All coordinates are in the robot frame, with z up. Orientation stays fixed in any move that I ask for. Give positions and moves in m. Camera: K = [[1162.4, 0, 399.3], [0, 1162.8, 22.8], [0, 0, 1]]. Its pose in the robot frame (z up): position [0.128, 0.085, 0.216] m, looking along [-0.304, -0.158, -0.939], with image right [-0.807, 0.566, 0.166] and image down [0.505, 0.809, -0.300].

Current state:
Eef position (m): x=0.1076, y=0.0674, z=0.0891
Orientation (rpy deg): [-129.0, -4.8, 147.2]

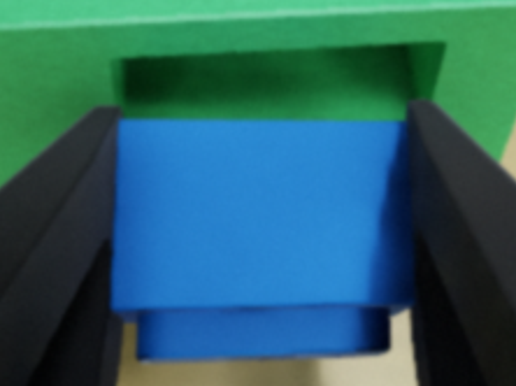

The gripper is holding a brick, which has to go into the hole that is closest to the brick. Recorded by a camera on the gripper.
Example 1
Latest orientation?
[-129.0, -4.8, 147.2]
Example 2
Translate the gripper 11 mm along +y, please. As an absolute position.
x=0.1076, y=0.0784, z=0.0891
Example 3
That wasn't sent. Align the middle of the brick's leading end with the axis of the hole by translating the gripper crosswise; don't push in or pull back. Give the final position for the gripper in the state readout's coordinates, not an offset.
x=0.1057, y=0.0684, z=0.0893
